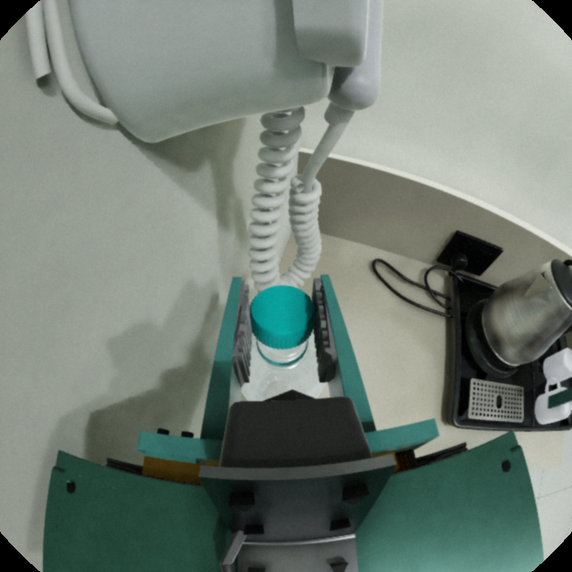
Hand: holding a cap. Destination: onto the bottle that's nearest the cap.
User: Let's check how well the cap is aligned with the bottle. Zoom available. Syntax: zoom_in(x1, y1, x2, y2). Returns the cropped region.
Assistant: zoom_in(220, 270, 320, 370)
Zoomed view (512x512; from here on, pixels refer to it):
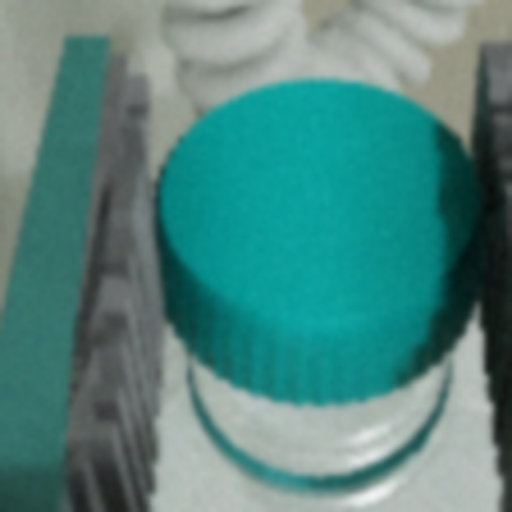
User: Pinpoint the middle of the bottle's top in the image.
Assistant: (320, 324)
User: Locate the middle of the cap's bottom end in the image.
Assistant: (319, 269)
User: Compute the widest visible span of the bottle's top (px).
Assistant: 267 px
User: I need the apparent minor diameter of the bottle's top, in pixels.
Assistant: 242 px
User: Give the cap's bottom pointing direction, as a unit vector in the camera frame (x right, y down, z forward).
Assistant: [-0.01, 0.72, 0.70]
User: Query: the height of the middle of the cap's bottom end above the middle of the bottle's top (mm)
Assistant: 10.2 mm
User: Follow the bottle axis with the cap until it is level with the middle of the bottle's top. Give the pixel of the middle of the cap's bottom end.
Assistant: (318, 308)
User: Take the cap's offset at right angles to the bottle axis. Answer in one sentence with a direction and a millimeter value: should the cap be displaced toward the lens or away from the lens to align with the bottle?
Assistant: It should be displaced 1.8 mm toward the lens.
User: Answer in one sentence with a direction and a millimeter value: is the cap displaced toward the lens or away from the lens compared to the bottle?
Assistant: It is displaced 1.8 mm away from the lens.
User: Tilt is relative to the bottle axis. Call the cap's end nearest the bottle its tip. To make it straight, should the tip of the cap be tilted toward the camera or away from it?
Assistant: The tip should be tilted 14° away from the camera.
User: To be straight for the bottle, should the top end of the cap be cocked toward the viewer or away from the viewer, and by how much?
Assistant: Toward the viewer, 14°
